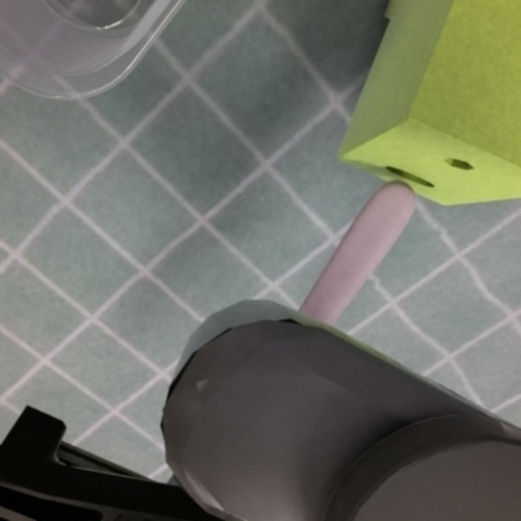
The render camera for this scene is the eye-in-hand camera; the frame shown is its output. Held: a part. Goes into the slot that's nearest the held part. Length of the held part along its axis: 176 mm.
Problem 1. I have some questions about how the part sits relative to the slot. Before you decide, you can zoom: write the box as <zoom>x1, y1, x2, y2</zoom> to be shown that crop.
<zoom>280, 130, 500, 350</zoom>
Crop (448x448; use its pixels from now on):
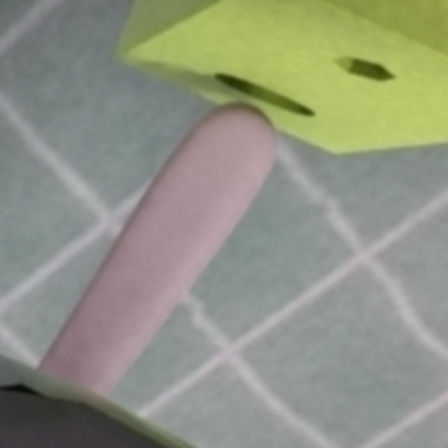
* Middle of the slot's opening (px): [264, 95]
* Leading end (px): [258, 108]
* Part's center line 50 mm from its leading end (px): [93, 343]
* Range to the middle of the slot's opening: 18.1 cm
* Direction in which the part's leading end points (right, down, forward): [0.51, -0.80, -0.31]
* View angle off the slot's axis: 76 degrees
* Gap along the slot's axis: 0.002 m
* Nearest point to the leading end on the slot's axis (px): [259, 108]
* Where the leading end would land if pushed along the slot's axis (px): [264, 94]
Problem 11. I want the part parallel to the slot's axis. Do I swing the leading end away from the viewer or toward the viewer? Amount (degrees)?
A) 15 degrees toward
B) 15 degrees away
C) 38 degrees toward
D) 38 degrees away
B
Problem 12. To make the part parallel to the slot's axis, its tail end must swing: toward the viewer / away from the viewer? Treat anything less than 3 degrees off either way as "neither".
Toward
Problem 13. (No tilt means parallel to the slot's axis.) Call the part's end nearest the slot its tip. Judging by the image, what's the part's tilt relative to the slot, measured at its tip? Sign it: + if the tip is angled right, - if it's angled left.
14°
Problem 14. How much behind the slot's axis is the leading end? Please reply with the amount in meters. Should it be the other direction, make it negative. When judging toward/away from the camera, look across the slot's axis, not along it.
0.000
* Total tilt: 20 degrees
